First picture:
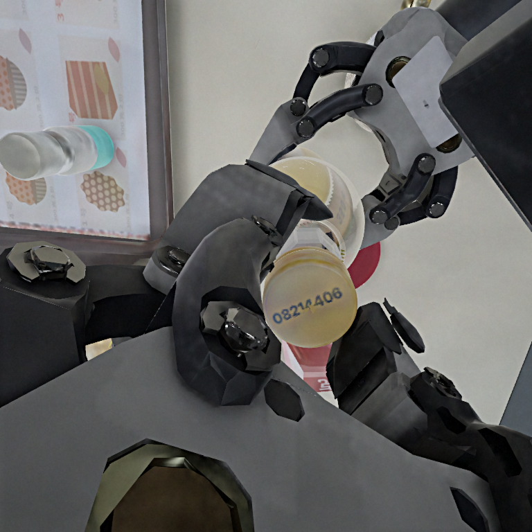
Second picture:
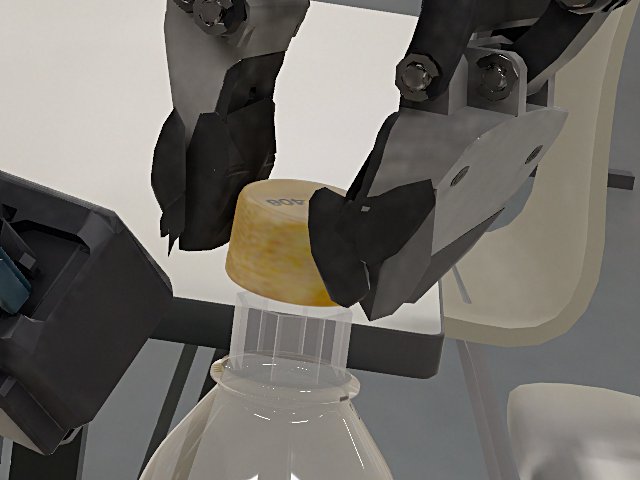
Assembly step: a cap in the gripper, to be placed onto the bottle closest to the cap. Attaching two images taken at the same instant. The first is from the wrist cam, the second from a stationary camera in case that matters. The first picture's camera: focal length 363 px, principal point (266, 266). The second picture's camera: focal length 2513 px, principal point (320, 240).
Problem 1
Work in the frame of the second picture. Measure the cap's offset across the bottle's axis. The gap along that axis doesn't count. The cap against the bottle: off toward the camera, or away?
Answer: away

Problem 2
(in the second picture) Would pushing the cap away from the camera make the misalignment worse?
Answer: Yes

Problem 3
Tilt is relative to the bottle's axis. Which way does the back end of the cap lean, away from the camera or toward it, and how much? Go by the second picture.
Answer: Toward the camera, 5 degrees.

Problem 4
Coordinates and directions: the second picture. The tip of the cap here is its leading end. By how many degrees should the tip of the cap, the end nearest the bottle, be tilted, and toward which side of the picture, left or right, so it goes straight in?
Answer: 2° to the right

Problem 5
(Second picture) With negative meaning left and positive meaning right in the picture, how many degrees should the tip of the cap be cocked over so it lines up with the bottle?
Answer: 2°
